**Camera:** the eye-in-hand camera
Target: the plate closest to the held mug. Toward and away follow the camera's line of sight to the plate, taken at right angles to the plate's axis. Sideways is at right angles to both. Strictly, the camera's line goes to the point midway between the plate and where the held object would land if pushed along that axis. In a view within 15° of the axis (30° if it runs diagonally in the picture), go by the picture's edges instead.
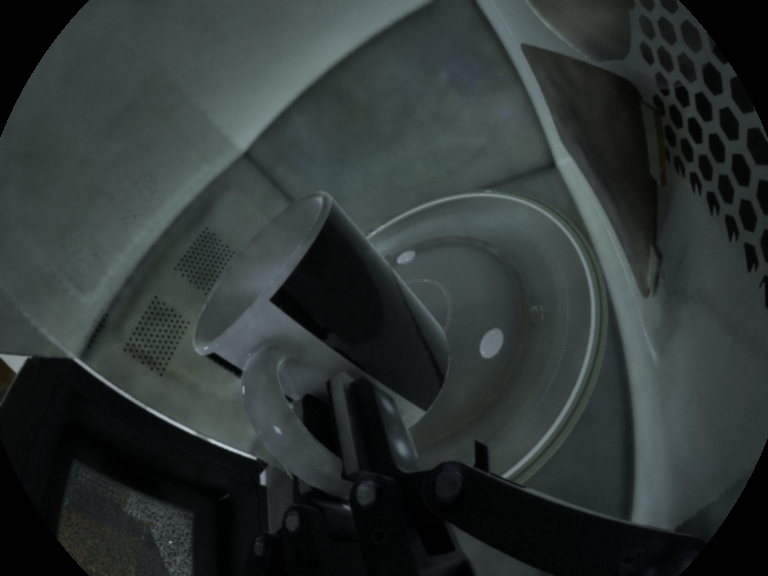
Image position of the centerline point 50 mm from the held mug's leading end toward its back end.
[325, 325]
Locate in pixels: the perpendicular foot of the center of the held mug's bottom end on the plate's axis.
[385, 308]
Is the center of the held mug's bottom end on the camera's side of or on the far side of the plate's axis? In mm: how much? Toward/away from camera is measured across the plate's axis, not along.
Camera's side, 38.1 mm
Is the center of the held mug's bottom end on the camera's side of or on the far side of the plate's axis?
Camera's side
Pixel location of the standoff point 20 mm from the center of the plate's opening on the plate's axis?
[375, 299]
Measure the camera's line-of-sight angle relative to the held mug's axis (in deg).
44°
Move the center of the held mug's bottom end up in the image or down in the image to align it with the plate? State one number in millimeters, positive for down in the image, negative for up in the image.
-29.6
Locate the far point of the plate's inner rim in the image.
[331, 272]
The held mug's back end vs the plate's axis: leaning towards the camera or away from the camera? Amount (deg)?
Towards, 1°
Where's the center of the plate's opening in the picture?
[392, 315]
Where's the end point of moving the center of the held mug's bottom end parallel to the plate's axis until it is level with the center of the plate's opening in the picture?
[393, 377]
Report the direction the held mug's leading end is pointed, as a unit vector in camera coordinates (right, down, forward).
[0.56, 0.60, 0.57]
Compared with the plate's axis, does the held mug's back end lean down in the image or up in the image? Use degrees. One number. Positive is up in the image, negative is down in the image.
1
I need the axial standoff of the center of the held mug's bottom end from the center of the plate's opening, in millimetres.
8.4 mm
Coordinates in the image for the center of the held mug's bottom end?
[385, 371]
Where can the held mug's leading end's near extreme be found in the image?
[427, 413]
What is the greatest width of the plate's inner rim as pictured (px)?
352 px
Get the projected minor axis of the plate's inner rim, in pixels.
260 px
